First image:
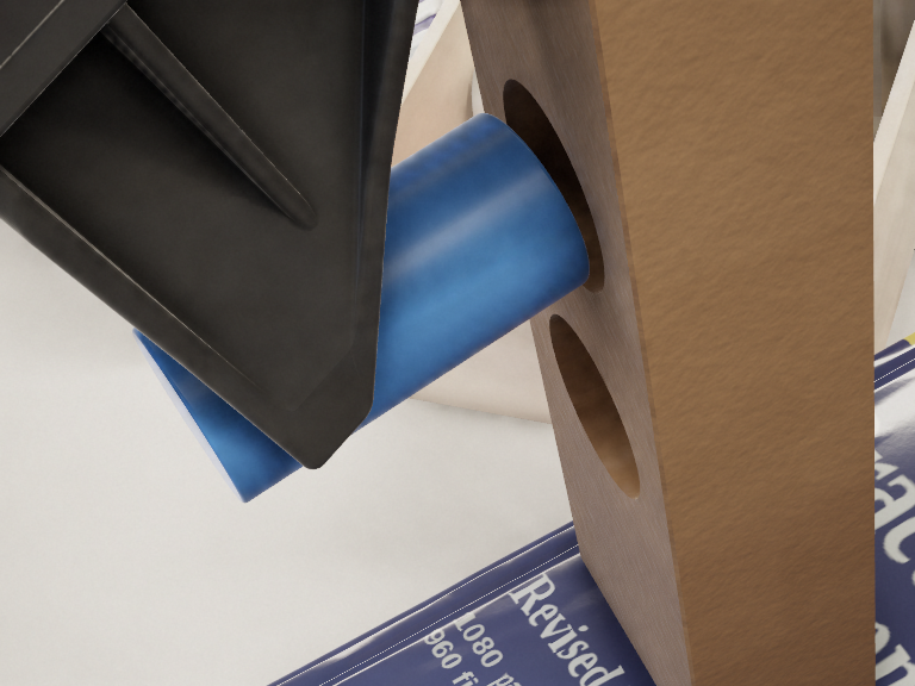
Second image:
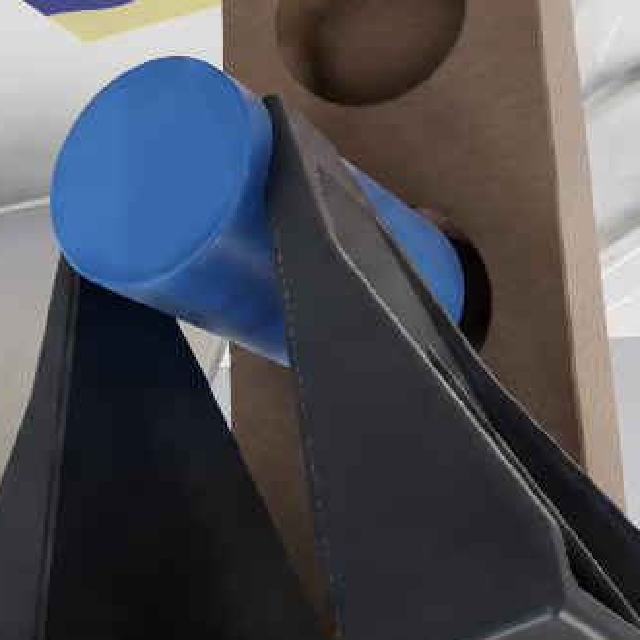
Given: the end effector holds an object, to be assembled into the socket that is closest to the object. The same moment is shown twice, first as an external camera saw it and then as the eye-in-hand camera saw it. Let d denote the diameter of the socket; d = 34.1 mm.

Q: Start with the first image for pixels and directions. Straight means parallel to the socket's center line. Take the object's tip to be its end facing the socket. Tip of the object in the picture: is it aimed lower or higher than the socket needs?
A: higher

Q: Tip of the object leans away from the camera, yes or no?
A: Yes
